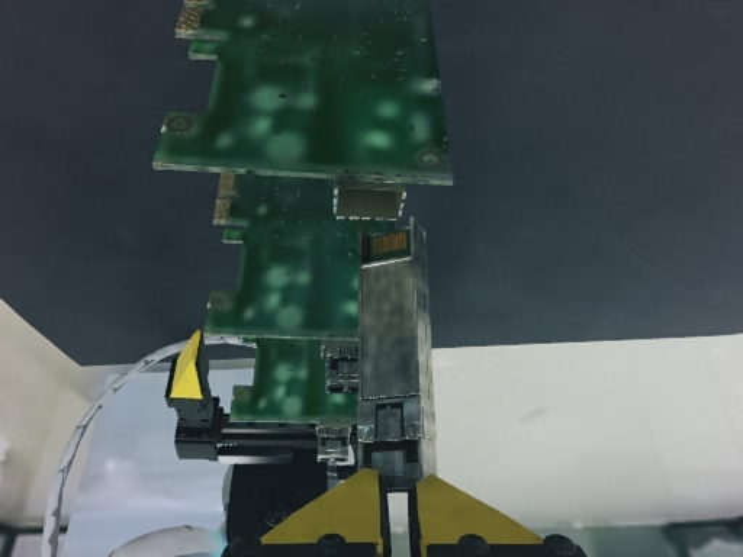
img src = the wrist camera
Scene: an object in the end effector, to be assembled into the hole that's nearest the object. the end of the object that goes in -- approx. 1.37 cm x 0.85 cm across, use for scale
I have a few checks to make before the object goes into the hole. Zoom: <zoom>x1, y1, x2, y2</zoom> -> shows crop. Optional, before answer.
<zoom>190, 70, 550, 430</zoom>
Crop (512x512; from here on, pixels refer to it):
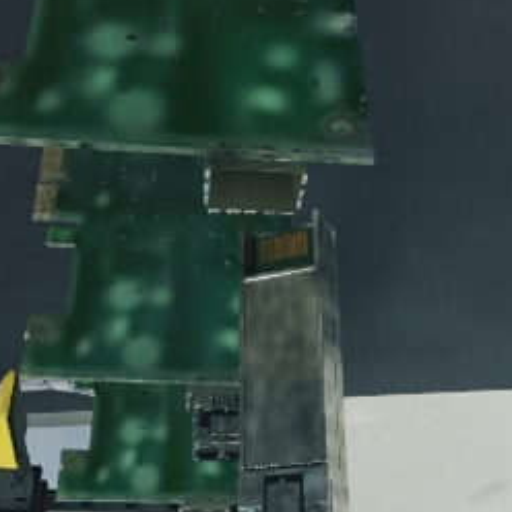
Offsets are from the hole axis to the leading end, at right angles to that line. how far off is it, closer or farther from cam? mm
farther, 7 mm
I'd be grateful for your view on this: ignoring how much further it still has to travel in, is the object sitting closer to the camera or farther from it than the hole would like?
farther
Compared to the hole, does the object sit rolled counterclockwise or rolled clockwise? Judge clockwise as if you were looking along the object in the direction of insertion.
counterclockwise
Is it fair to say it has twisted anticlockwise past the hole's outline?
Yes
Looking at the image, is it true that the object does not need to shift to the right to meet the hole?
Yes
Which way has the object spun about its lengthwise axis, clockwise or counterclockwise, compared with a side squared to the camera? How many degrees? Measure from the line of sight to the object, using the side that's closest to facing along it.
21.4° counterclockwise
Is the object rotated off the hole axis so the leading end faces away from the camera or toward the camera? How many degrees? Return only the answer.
11.2° toward
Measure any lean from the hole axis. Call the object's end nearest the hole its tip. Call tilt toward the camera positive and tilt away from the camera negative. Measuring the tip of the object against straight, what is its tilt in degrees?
+11.2°
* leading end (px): [286, 224]
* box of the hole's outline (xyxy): [207, 167, 303, 213]
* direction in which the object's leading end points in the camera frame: [-0.01, -0.93, 0.38]
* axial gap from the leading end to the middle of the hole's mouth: 1 mm
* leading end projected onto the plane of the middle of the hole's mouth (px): [286, 218]
